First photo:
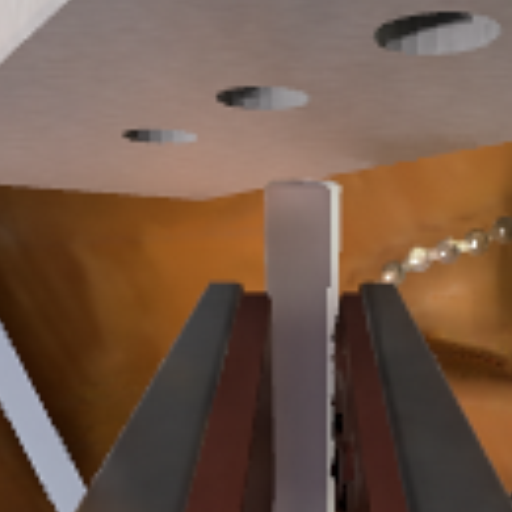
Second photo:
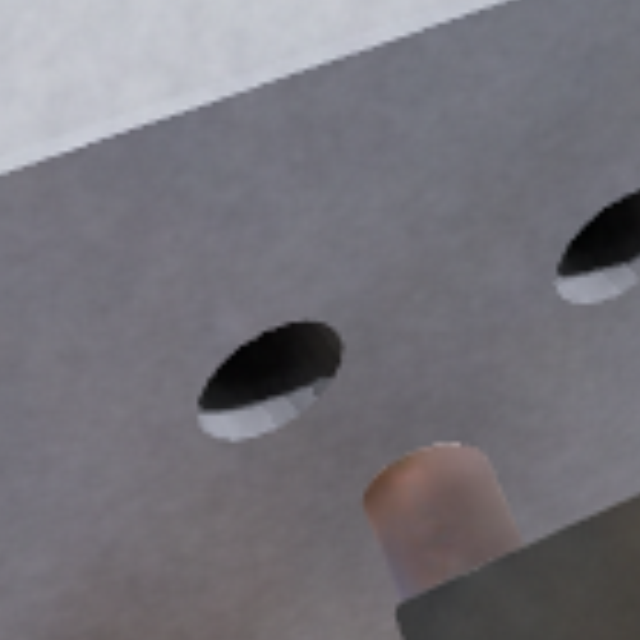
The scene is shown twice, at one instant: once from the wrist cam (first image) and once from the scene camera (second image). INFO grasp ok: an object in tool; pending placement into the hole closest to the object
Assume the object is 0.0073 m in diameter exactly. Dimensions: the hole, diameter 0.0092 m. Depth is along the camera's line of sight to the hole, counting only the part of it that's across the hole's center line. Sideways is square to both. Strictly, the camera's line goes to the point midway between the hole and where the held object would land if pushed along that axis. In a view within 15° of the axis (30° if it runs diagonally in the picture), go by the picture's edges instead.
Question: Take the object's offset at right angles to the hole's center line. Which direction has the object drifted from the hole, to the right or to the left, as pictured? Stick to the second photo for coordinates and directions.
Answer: It has drifted to the right.
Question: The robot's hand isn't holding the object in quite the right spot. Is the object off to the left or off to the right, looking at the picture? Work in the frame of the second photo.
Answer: It's off to the right.
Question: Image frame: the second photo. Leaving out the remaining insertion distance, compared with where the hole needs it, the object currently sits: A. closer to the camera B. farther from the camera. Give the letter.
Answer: B
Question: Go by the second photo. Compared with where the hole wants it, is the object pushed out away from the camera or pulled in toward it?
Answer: Pushed out
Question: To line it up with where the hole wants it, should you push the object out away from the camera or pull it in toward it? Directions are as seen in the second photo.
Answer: Pull in
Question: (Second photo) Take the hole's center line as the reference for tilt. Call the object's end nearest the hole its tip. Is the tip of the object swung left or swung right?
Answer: It's swung right.
